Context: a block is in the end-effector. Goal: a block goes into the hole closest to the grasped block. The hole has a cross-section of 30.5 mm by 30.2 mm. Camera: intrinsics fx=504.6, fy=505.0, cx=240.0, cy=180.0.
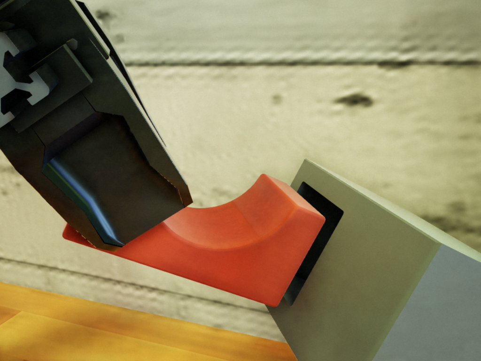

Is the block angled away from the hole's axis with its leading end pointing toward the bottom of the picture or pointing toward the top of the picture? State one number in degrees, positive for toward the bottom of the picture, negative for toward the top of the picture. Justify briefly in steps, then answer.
Leading end at [283, 241]
30 mm back along its center line: [194, 206]
If it were straight, that would be at [194, 203]
The difference has a component of 2.2 px toward the bottom of the picture
At about 3.63 px/mm, that's 2.2 / 3.63 = 0.6 mm
Its rear end leans asin(0.6 / 30) = 1° that way, so its leading end points toward the top of the picture
=> -1
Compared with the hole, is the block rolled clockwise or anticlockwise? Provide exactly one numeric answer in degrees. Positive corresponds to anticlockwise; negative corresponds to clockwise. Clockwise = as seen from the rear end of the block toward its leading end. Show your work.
Across its leading end, its midline runs from [260, 282] to [306, 199]
Matched to the hole, that would run from [261, 283] to [305, 199]
So it's rolled about 1° clockwise
=> -1
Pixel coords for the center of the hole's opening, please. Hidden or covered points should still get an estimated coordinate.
[297, 238]
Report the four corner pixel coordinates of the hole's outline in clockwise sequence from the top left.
[302, 180], [344, 211], [290, 307], [259, 260]
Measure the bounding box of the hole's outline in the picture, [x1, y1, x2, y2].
[259, 180, 344, 307]
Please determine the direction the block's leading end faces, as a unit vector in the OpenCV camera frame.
[0.85, 0.37, 0.37]
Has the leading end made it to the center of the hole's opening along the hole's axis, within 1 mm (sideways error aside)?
no
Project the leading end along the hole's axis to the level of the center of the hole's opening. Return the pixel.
[292, 245]
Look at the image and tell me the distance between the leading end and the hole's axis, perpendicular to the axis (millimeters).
2.7 mm
